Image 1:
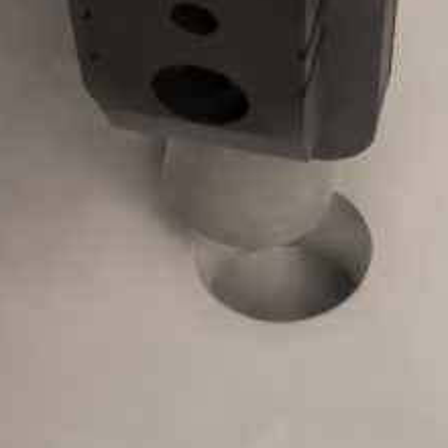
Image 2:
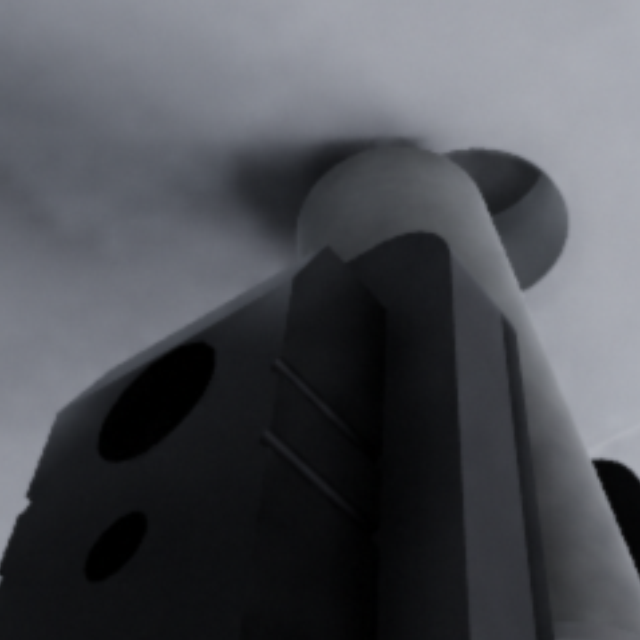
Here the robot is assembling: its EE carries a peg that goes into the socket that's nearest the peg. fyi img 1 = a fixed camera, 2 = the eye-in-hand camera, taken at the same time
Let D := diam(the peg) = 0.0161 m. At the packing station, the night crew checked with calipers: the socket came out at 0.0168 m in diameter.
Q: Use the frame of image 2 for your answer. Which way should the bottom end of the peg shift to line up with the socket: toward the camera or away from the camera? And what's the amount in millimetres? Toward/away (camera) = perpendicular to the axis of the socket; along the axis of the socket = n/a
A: 2.3 mm away
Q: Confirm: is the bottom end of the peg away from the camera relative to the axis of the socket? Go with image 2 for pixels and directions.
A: no
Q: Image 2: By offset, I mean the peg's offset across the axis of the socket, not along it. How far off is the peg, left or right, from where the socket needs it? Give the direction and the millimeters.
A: 6.8 mm left
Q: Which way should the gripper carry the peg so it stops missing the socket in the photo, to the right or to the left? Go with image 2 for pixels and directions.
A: It should carry it to the right.
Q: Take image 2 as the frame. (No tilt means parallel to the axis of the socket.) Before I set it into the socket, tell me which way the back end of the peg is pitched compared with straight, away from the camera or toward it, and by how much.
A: Toward the camera by 5°
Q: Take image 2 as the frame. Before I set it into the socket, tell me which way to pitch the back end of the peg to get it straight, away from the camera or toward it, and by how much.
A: Away from the camera by 5°
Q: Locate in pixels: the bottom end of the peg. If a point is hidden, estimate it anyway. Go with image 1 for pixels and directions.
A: (249, 182)
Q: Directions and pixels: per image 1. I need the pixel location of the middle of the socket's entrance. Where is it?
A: (284, 246)
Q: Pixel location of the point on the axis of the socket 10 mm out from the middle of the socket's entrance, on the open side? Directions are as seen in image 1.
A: (284, 191)
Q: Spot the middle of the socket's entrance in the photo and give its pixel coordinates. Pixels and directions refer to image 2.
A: (472, 231)
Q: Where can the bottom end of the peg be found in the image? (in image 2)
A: (392, 229)
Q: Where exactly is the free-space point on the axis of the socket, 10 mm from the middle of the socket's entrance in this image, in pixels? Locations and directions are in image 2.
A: (481, 303)
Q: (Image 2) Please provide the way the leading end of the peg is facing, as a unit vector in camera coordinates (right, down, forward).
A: [-0.22, -0.52, 0.83]
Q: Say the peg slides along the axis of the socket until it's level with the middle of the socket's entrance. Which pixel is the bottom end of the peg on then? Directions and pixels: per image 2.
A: (392, 215)
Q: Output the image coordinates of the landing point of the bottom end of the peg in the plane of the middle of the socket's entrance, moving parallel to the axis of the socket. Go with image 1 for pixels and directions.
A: (249, 193)
